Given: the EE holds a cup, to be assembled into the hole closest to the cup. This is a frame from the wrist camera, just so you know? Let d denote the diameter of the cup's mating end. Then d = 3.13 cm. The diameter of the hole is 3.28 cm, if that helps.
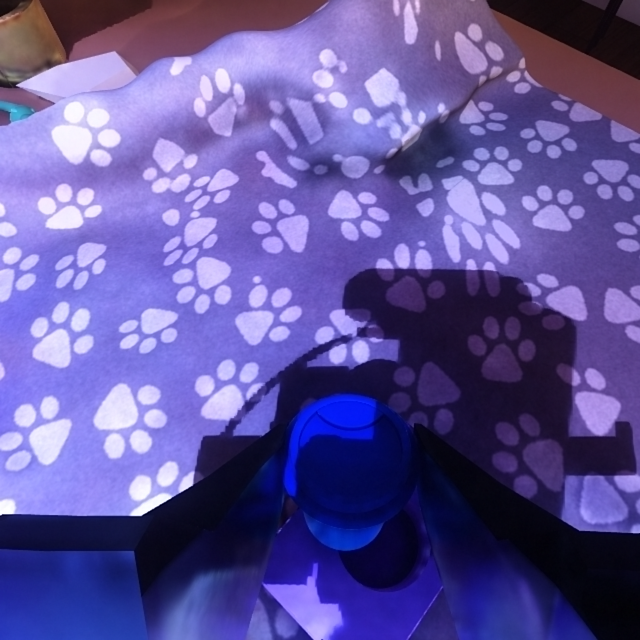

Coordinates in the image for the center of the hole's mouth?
[383, 537]
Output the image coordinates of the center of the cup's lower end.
[344, 509]
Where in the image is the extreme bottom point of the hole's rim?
[386, 592]
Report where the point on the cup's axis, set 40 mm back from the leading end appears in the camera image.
[349, 452]
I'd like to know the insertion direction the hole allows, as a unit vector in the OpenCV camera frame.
[0.02, 0.47, 0.88]
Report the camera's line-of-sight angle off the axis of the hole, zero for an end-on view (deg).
6°
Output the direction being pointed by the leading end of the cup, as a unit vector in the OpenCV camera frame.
[0.00, 0.68, 0.73]
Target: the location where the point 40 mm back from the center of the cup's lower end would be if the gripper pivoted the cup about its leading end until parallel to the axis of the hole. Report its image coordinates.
[347, 492]
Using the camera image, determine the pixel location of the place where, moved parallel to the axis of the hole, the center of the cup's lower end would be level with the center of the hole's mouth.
[343, 512]
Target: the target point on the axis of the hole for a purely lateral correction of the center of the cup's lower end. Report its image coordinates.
[386, 535]
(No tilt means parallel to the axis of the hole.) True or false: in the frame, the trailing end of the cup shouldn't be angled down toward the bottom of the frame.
False
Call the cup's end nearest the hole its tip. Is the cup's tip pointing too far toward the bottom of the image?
Yes
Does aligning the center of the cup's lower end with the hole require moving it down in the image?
yes
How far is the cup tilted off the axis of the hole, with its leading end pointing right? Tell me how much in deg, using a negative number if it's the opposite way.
-1
